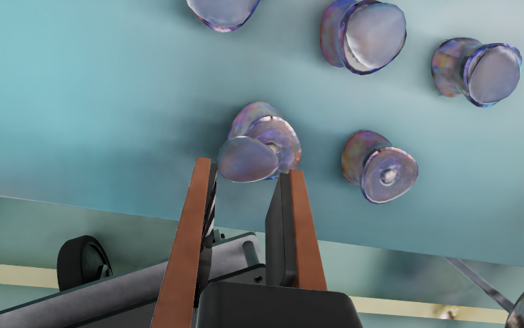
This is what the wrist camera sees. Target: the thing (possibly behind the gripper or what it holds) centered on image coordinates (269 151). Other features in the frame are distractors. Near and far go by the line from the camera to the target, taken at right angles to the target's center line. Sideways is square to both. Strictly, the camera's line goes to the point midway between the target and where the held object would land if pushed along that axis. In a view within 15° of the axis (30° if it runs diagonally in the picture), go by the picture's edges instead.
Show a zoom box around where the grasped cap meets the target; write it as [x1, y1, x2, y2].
[130, 40, 350, 260]
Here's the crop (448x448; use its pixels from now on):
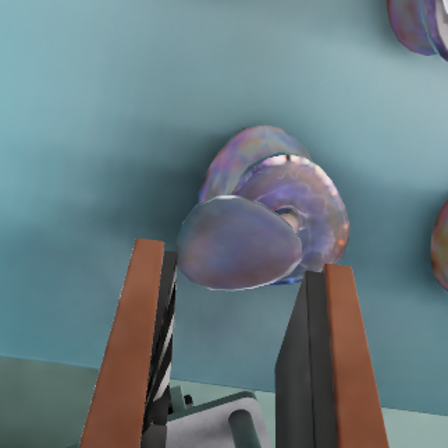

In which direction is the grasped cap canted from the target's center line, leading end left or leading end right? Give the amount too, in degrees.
19° right

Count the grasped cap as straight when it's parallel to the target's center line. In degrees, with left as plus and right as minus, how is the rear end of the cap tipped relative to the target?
+19°

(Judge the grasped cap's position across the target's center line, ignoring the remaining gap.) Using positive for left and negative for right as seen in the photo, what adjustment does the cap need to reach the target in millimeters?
-8.1 mm

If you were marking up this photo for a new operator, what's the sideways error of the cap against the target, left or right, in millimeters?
Left, 8.1 mm

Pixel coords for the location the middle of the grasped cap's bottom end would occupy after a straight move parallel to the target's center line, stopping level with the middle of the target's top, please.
(230, 230)

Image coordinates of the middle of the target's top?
(284, 227)

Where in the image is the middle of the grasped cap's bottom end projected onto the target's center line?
(292, 240)

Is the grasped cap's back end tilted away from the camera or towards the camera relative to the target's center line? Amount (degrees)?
16° away

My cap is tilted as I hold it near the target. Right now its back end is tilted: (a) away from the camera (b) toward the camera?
a

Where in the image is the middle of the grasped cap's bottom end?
(236, 244)

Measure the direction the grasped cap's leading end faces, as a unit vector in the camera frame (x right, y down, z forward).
[-0.01, -0.70, 0.71]

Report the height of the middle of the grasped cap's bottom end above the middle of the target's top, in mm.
6.1

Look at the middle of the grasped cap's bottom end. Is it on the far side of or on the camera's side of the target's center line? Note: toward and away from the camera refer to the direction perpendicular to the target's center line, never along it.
Camera's side

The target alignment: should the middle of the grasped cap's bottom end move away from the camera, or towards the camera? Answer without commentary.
Away

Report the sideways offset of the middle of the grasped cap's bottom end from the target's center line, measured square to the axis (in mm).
9.1
